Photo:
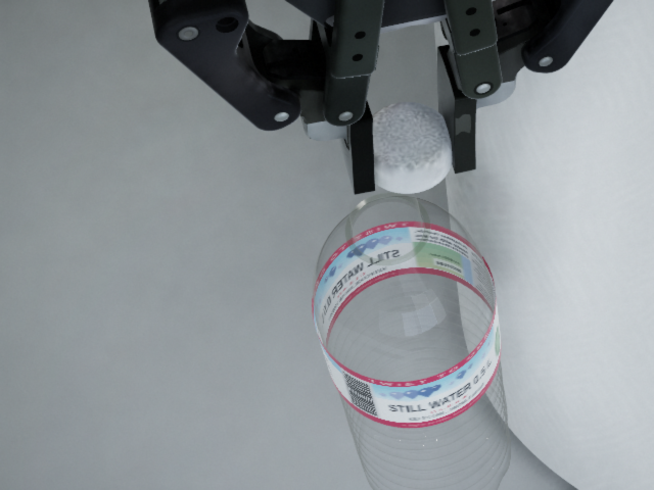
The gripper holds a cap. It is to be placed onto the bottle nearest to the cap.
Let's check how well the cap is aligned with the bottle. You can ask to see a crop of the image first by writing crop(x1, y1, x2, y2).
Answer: crop(300, 80, 510, 290)
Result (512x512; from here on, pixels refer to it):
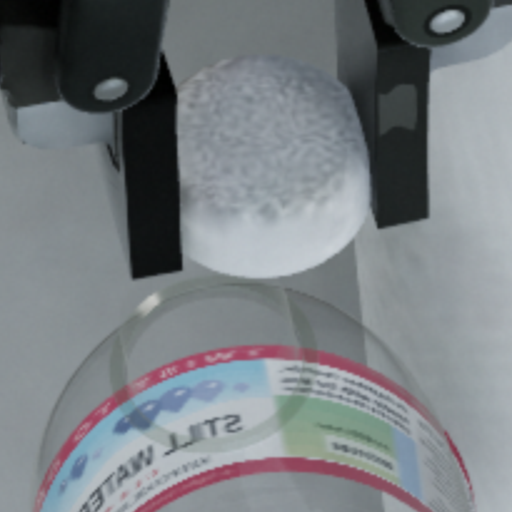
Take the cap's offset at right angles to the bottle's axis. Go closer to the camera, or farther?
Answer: Closer.
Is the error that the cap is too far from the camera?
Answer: Yes
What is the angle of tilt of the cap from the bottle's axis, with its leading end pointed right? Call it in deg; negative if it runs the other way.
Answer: -5
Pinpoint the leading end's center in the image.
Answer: (260, 189)
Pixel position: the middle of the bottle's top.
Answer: (204, 319)
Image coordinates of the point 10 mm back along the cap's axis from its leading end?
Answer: (259, 142)
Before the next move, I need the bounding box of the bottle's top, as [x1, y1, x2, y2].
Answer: [119, 248, 289, 391]
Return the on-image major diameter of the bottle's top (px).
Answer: 172
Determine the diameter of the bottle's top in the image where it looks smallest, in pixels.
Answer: 141
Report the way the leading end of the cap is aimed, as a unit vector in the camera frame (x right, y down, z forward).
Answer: [0.06, 0.55, 0.84]
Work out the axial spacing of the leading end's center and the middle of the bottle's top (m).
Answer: 0.0146
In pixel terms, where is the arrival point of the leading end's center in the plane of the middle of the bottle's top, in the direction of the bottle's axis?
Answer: (272, 253)
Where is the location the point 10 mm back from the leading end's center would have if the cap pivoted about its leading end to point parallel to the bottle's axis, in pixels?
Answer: (252, 144)
